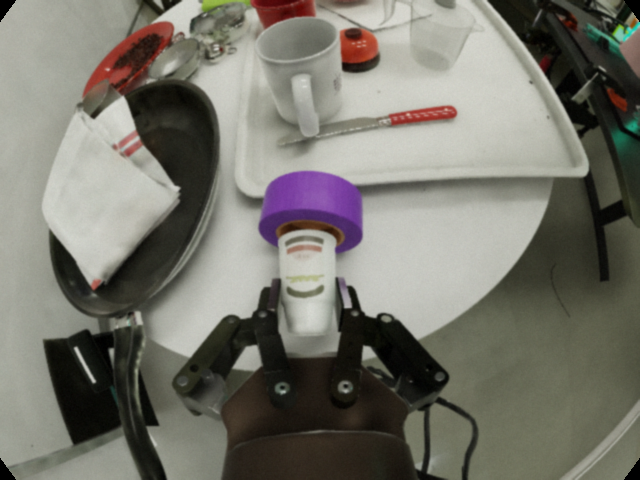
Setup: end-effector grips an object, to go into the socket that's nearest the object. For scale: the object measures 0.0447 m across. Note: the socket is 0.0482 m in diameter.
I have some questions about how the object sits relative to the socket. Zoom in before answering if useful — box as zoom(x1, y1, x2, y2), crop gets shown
zoom(200, 180, 400, 380)
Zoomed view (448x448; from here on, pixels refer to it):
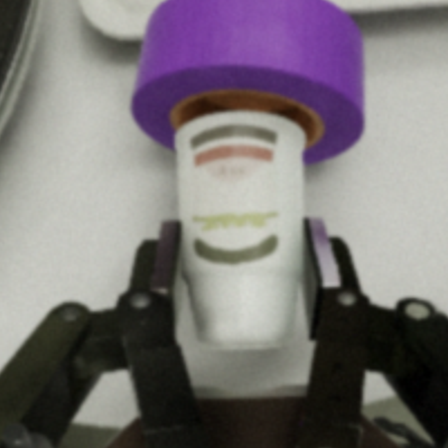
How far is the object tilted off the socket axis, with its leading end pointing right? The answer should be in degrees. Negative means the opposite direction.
-6
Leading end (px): (239, 138)
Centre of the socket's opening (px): (246, 126)
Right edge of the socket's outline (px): (316, 133)
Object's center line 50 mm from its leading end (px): (243, 283)
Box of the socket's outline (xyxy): [177, 93, 316, 153]
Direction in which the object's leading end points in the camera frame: [-0.04, -0.92, 0.40]
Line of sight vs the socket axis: 65°
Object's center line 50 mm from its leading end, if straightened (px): (227, 282)
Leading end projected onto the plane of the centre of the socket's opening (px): (240, 127)
